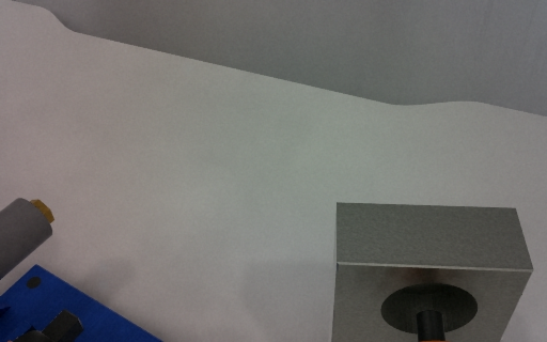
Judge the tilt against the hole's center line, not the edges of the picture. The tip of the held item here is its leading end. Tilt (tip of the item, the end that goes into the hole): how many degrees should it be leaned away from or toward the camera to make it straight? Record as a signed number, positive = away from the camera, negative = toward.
12°

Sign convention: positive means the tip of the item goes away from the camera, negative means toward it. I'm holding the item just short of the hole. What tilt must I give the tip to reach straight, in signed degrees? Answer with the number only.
12
